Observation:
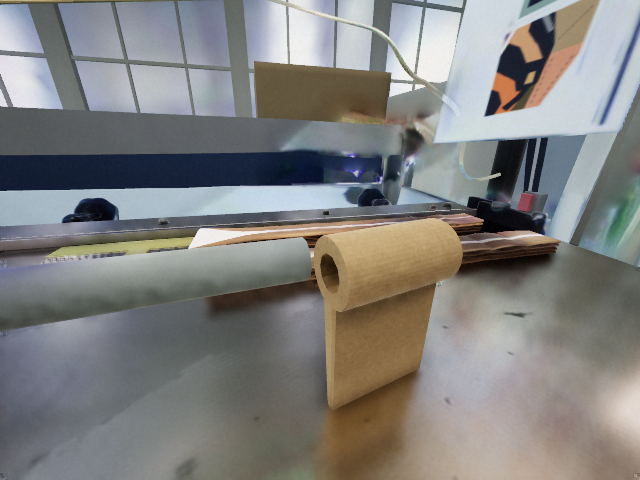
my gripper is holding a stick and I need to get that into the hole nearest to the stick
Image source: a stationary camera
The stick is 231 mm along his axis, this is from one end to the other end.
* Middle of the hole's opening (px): [329, 273]
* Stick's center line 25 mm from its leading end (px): [213, 271]
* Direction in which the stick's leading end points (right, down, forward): [0.94, -0.10, 0.34]
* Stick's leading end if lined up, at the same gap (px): [303, 279]
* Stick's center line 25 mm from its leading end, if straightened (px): [214, 276]
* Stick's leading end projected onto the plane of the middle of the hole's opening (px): [331, 253]
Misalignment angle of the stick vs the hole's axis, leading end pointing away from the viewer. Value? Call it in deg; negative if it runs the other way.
-3
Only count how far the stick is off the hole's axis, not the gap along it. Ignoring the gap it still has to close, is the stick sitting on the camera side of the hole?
Yes
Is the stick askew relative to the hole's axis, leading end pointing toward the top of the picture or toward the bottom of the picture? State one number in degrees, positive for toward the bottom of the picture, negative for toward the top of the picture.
4
